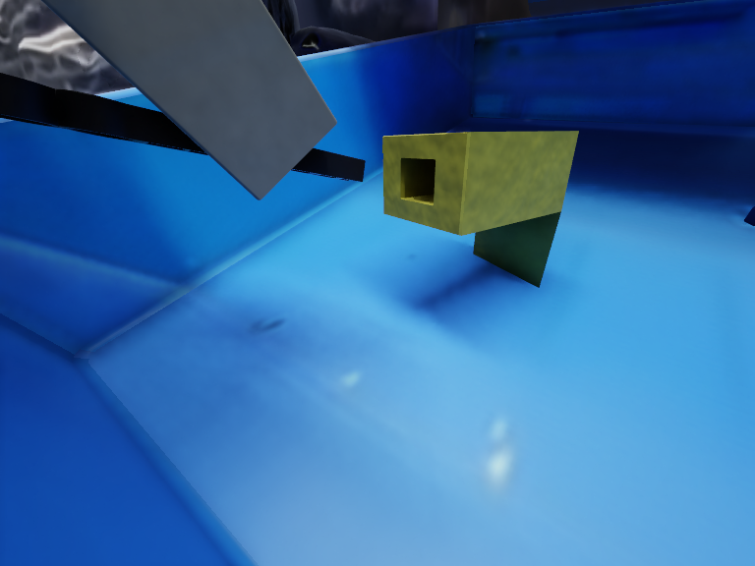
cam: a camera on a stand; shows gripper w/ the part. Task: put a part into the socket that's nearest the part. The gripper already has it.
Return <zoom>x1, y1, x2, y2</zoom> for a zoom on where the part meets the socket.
<zoom>260, 90, 480, 310</zoom>
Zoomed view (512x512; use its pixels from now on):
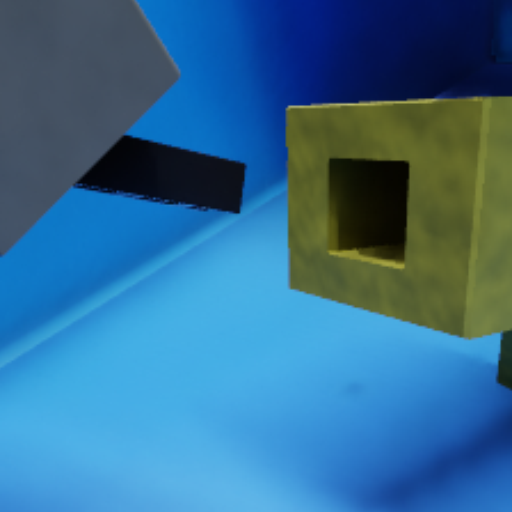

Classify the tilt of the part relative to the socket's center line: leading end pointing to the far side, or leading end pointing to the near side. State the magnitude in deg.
Far side, 2 deg

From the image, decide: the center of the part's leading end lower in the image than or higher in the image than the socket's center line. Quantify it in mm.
Higher, 3.6 mm

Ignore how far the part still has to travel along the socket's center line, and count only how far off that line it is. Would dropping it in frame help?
Yes

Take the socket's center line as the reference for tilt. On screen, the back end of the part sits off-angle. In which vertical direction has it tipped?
Up

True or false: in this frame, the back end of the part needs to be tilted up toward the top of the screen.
False

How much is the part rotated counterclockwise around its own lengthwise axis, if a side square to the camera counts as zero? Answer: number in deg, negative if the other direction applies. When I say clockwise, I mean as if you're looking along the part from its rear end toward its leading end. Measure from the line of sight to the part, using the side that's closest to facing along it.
5

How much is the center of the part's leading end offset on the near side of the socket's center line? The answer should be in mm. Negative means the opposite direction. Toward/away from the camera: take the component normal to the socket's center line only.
-6.4

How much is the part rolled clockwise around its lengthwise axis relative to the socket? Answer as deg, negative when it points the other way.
-3

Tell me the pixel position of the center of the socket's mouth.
(365, 211)

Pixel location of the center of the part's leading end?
(223, 188)

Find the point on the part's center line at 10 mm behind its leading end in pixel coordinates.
(133, 169)

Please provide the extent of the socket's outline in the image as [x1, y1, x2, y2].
[327, 157, 410, 269]

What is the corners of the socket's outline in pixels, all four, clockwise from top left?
(328, 157), (410, 161), (404, 269), (327, 253)

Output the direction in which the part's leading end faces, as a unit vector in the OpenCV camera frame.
[0.81, -0.03, 0.59]

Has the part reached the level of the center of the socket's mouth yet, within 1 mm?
No

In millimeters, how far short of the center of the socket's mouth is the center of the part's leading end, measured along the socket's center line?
13.2 mm

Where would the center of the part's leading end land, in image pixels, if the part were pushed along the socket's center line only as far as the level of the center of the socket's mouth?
(326, 180)

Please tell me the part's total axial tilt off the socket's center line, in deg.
13 deg
